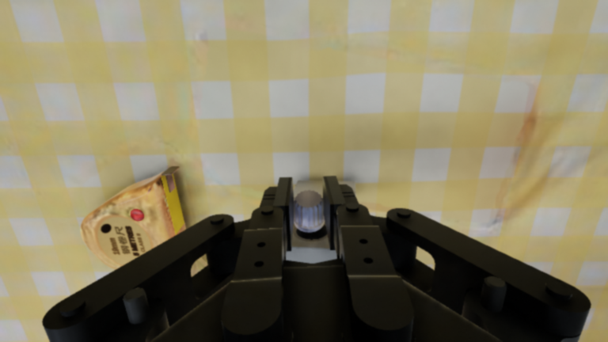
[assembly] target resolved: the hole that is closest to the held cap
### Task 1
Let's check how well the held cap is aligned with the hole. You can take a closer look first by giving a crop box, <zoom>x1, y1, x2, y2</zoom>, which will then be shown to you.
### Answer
<zoom>250, 170, 350, 270</zoom>
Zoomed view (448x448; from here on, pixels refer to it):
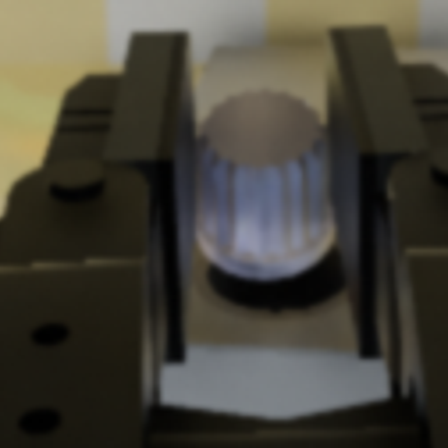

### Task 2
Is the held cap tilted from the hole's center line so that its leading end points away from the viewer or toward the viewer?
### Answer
away

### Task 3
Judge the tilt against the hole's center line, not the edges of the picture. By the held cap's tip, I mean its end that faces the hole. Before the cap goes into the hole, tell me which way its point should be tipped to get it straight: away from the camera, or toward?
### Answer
Toward

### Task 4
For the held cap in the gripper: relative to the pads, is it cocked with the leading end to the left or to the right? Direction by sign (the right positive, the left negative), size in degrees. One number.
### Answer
0

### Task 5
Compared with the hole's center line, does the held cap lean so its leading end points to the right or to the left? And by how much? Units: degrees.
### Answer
0°

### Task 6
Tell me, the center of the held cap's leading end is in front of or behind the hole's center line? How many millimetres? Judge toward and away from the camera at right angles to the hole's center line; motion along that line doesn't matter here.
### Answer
in front, 0.1 mm

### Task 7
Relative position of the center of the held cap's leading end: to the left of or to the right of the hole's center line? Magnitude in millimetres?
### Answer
left, 1.5 mm

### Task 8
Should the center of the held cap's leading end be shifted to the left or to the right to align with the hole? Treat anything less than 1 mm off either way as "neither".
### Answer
right

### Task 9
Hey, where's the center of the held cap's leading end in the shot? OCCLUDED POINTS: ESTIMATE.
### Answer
[265, 226]

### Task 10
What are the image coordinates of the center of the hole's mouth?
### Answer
[279, 271]

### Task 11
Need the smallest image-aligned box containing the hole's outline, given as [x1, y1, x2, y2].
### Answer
[207, 235, 351, 310]

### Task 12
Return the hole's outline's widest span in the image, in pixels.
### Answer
144 px

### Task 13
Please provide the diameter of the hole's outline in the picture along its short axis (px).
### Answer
76 px

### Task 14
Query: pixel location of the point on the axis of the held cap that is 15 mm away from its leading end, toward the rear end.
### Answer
[262, 136]

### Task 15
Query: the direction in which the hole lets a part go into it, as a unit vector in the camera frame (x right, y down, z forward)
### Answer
[0.04, 0.94, 0.34]

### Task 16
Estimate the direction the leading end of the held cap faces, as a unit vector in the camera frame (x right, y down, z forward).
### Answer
[0.03, 0.80, 0.60]

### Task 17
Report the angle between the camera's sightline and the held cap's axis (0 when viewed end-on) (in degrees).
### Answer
44°

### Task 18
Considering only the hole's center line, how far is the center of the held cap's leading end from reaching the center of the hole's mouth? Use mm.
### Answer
6.5 mm

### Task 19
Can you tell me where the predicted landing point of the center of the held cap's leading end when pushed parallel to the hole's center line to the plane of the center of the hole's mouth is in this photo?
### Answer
[267, 272]
